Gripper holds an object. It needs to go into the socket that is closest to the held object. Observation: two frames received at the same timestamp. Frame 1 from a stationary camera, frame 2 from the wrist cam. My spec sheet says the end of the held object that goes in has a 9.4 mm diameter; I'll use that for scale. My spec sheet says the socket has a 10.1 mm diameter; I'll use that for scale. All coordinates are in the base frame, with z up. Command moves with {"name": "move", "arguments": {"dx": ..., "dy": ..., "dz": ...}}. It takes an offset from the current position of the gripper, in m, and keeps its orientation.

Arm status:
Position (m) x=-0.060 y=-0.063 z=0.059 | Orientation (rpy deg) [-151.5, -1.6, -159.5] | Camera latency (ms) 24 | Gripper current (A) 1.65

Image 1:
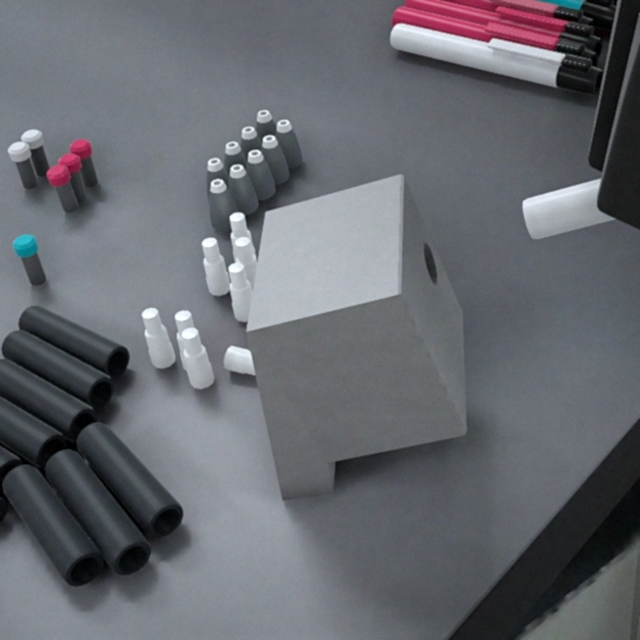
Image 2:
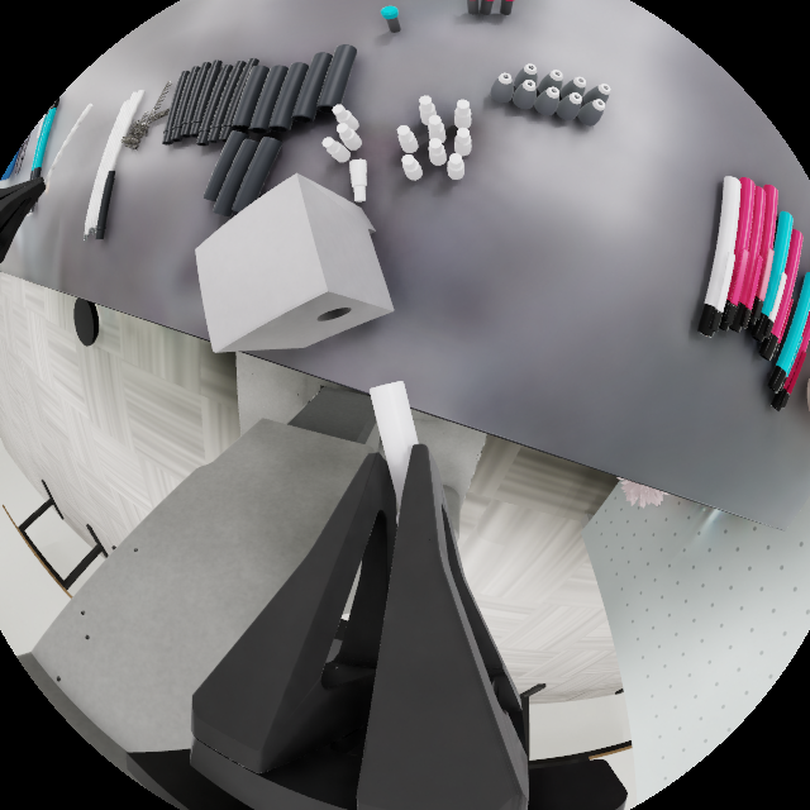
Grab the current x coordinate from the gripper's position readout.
-0.060 m
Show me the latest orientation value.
[-151.5, -1.6, -159.5]
